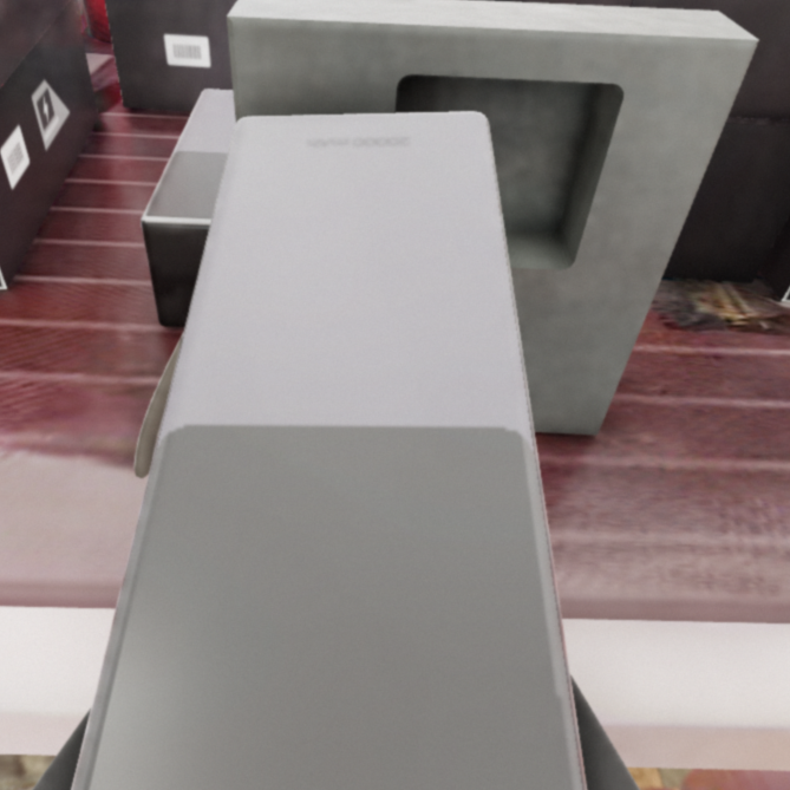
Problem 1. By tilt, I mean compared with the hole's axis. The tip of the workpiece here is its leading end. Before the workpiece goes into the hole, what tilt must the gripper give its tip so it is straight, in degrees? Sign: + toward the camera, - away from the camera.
-11.9°
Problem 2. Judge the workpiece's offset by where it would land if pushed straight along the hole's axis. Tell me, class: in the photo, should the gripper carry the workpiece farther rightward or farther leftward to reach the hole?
It should carry it farther rightward.
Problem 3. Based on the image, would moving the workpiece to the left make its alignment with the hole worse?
Yes
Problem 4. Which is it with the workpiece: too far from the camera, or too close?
Too close to the camera, 9 mm.
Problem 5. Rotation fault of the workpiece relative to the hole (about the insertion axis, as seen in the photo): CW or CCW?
CCW
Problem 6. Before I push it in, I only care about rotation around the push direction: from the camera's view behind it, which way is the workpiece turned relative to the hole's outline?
Counterclockwise
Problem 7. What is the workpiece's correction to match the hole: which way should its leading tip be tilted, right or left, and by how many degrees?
Left, 1.8 degrees
